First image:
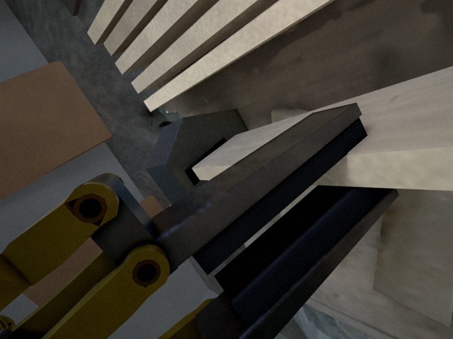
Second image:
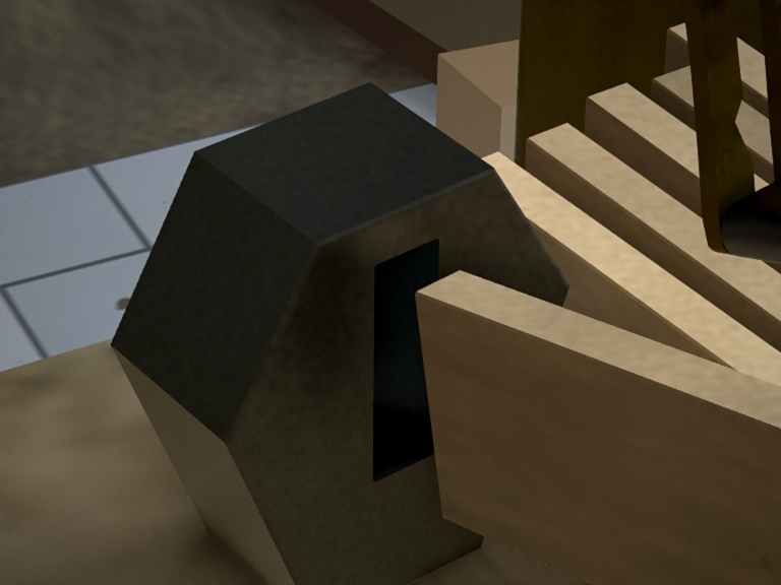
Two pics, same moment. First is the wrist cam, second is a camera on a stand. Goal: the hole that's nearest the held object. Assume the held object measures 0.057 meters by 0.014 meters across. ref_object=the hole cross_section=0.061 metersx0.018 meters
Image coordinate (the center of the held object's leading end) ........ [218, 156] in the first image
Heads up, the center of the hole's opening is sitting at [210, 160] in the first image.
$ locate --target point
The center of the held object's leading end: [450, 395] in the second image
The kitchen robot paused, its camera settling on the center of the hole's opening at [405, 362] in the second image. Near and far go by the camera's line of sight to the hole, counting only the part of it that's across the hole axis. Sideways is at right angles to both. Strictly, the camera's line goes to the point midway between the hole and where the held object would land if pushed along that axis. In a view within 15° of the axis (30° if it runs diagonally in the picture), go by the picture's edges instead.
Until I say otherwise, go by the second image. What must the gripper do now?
Tilt the held object's tail end 11 degrees toward the bottom of the picture and 6 degrees further from the camera, pivoting on its leading end. Move the held object 1.7 mm nearer to the camera. Then push it straight in.
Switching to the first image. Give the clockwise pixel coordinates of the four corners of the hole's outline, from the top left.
[183, 170], [224, 136], [232, 151], [194, 186]
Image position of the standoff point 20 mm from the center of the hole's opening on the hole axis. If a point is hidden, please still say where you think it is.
[222, 157]
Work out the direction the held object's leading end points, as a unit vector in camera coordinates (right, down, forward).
[-0.44, 0.02, 0.90]
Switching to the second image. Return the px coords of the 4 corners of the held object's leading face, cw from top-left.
[412, 291], [459, 268], [486, 493], [441, 518]
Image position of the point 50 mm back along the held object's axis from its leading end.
[611, 460]
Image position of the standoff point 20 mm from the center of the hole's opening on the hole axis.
[461, 406]
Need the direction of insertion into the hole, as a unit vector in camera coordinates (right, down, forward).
[-0.61, -0.46, 0.64]
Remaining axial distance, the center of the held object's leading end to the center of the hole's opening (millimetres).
14.4 mm
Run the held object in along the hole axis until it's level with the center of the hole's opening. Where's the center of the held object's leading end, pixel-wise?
[410, 364]
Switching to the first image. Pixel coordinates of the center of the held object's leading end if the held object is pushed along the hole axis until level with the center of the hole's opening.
[210, 158]
